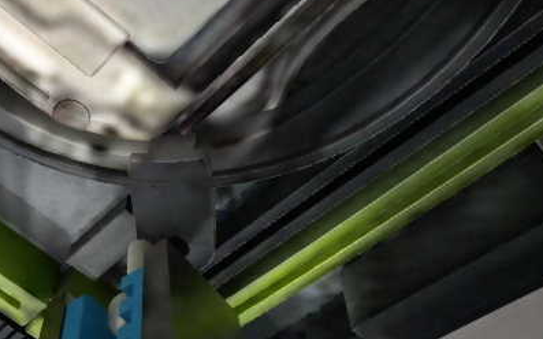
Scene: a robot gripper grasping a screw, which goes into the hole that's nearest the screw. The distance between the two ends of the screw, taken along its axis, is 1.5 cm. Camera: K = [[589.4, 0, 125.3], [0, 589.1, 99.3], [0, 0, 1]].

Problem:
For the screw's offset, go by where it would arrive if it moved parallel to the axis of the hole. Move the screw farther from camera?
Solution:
No
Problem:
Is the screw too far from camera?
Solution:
Yes
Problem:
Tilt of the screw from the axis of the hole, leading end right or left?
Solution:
Left
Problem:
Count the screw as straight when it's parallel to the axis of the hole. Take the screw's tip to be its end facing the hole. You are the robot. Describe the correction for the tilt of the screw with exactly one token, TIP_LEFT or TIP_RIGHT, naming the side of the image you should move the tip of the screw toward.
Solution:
TIP_RIGHT
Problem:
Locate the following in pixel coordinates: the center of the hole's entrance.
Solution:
(175, 248)
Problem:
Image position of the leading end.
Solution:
(141, 247)
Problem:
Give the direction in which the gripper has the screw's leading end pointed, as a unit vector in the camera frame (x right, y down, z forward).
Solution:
[0.04, -0.49, 0.87]
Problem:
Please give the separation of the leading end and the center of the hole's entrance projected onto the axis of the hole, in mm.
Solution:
0.5
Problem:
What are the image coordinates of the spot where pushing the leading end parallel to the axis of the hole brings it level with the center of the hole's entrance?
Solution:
(141, 245)
